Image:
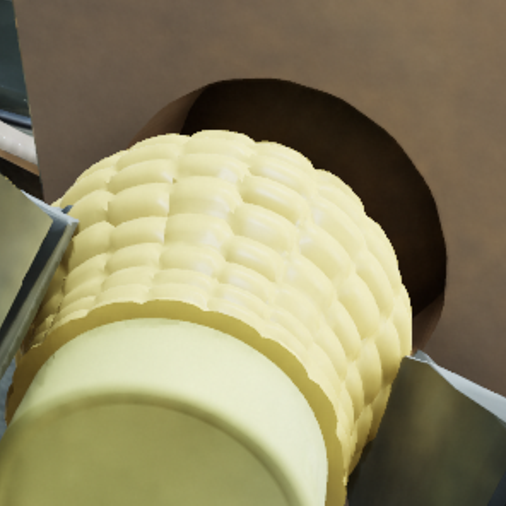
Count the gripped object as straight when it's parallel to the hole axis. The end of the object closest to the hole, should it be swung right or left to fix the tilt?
It should be swung right.
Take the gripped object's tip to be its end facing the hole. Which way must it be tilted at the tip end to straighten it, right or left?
right
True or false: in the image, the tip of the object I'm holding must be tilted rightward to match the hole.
True
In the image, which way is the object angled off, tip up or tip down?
Tip up
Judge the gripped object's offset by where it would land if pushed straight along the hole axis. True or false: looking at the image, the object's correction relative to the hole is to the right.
True
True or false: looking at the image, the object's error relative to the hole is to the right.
False
